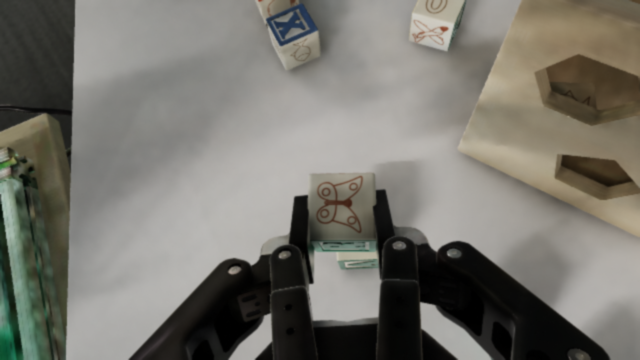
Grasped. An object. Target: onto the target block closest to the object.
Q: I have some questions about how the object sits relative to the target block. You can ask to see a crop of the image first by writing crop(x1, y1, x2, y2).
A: crop(320, 190, 450, 320)
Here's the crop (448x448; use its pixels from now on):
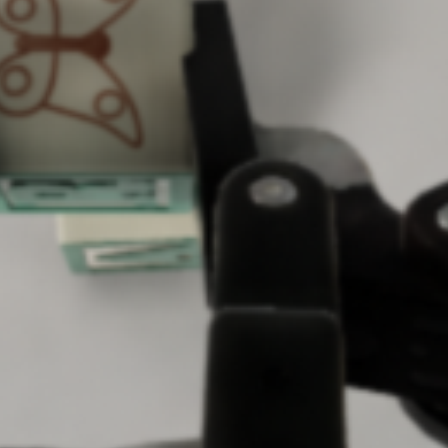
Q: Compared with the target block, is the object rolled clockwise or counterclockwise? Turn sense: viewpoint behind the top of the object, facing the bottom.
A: Clockwise
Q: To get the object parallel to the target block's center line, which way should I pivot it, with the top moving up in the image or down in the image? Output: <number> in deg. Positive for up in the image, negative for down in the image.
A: 2.1
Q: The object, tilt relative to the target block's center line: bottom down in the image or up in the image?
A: Up
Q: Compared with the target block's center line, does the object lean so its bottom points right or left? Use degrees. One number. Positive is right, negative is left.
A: -0.8
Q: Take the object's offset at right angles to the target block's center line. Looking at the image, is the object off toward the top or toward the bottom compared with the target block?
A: It's off toward the bottom of the image.
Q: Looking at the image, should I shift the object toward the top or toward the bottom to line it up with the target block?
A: Shift it toward the top of the image.
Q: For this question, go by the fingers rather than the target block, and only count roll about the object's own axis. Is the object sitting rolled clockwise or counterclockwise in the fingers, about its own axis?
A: Clockwise
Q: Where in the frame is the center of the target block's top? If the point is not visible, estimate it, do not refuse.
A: [142, 149]
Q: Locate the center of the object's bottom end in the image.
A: [87, 109]
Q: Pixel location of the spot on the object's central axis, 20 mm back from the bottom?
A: [80, 73]
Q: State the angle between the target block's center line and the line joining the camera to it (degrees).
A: 14.0
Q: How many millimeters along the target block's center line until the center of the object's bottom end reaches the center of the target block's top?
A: Hard to tell when looking along the axis: probably 27 to 53 mm. A look from the side would settle it.
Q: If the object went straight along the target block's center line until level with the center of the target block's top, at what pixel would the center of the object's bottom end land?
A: [100, 166]
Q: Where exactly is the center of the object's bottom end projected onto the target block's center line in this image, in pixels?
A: [135, 90]
